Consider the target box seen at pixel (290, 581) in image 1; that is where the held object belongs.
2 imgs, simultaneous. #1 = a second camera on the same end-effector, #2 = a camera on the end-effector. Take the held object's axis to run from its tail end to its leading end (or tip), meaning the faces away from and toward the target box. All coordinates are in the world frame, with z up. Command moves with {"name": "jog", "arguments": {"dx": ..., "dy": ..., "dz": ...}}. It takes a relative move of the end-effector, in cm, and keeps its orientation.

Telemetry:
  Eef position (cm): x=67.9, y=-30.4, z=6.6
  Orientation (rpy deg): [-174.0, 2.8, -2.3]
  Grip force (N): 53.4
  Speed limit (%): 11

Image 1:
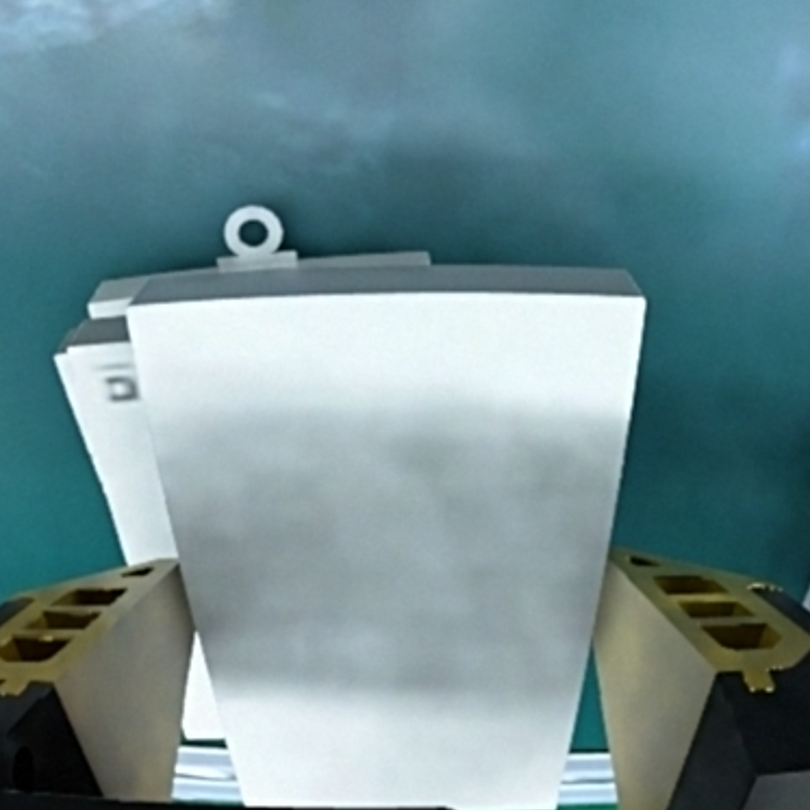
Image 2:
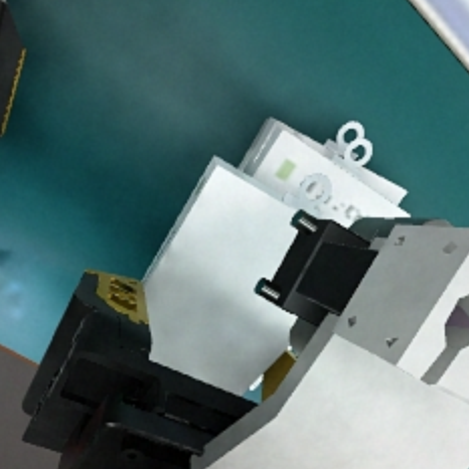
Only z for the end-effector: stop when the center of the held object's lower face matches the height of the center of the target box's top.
{"name": "jog", "arguments": {"dx": 0.0, "dy": 0.0, "dz": -2.1}}
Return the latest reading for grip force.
53.4 N
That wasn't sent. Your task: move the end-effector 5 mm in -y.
{"name": "jog", "arguments": {"dx": 0.0, "dy": -0.5, "dz": 0.0}}
